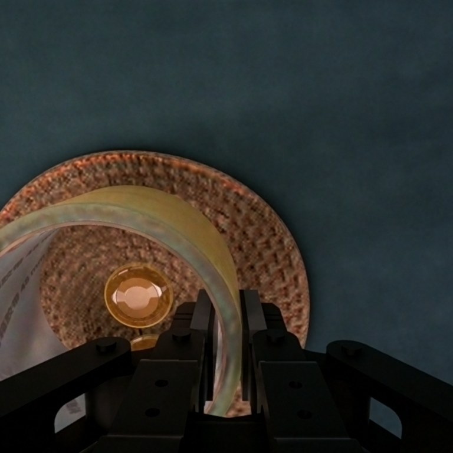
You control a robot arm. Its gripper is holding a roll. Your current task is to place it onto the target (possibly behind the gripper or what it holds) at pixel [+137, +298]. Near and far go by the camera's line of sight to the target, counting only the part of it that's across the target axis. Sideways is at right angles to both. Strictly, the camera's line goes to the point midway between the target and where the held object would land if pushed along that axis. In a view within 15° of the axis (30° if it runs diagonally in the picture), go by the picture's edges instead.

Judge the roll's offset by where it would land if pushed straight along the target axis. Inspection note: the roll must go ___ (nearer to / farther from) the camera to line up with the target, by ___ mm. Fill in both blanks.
Farther from, 4 mm
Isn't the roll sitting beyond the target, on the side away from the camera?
No
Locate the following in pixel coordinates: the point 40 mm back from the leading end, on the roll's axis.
(105, 332)
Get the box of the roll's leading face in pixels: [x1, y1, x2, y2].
[24, 185, 237, 387]
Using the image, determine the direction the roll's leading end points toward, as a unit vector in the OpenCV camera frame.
[0.00, -0.19, 0.98]
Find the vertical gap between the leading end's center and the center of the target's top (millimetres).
6 mm
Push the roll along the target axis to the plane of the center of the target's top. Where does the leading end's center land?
(134, 286)
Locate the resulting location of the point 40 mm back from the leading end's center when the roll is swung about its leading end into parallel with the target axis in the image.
(105, 333)
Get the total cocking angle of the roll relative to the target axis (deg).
0.2°
